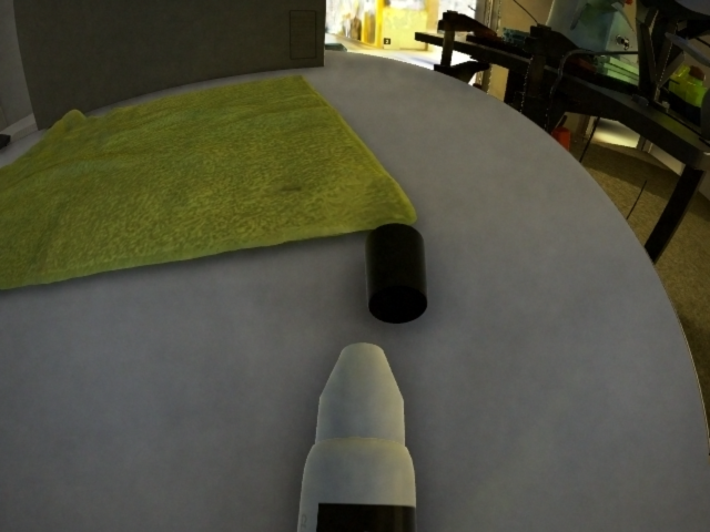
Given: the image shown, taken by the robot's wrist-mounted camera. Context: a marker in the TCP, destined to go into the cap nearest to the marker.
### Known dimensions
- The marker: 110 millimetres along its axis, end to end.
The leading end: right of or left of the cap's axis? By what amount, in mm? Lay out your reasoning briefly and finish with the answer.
Leading end at (362, 354), cap at (397, 305)
Gap along the axis ≈ 20.5 mm
Pushed straight in, it lands at (365, 277)
Its miss has a component of 32.1 px left
Scale that way ≈ 4.17 px/mm
Offset = 32.1 / 4.17 = 7.7 mm
So: 7.7 mm left
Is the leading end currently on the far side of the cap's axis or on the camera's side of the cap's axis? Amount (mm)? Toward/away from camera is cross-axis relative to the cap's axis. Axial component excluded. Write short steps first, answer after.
Leading end at (362, 354), cap at (397, 305)
Gap along the axis ≈ 20.5 mm
Pushed straight in, it lands at (365, 277)
Its miss has a component of 28.0 px towards the camera
Scale that way ≈ 2.82 px/mm
Offset = 28.0 / 2.82 = 9.9 mm
So: 9.9 mm to the camera's side
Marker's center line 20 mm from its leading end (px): (359, 457)
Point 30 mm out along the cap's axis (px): (402, 419)
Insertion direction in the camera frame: [0.05, -0.68, 0.73]
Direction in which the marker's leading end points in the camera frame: [0.04, -0.68, 0.73]
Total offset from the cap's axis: 12.6 mm
